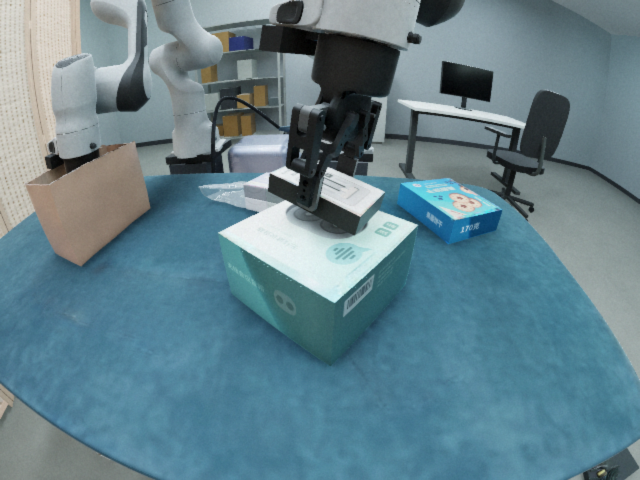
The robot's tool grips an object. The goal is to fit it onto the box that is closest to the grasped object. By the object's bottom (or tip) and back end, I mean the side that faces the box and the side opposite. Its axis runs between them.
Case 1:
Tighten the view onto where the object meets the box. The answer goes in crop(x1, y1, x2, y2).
crop(140, 90, 490, 440)
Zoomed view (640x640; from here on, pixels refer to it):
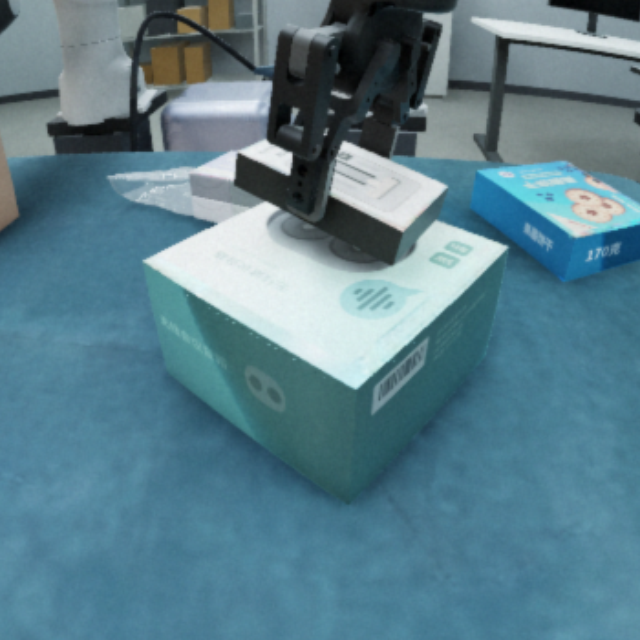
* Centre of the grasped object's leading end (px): (337, 201)
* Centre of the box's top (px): (330, 252)
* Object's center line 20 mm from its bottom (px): (343, 172)
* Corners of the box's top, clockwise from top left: (140, 260), (315, 178), (511, 246), (358, 391)
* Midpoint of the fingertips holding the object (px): (340, 191)
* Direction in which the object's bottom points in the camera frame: [-0.18, 0.78, 0.61]
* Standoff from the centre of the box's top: 23.7 mm
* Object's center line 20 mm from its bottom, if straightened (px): (337, 171)
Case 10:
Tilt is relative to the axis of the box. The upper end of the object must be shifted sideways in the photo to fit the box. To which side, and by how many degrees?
Left, 10.0°
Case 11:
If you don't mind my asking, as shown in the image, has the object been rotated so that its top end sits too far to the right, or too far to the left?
Its top end sits 10.0° too far to the right.
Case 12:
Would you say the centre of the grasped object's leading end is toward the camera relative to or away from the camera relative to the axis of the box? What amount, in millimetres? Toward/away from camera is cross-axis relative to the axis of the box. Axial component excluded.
Away, 20.7 mm
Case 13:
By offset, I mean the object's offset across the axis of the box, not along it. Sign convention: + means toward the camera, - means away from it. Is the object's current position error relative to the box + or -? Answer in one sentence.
The error is -.
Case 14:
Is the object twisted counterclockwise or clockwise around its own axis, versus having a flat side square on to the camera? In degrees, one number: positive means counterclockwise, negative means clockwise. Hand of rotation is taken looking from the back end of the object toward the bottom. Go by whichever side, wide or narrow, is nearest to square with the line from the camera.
-25.4
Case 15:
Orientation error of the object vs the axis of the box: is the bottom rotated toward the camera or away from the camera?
Away
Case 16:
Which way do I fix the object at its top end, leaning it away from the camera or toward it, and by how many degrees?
Away from the camera, 5.0°
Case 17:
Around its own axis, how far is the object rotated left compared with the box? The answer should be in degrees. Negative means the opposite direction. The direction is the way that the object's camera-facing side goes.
-8.0
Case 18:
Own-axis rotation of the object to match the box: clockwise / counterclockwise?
Clockwise
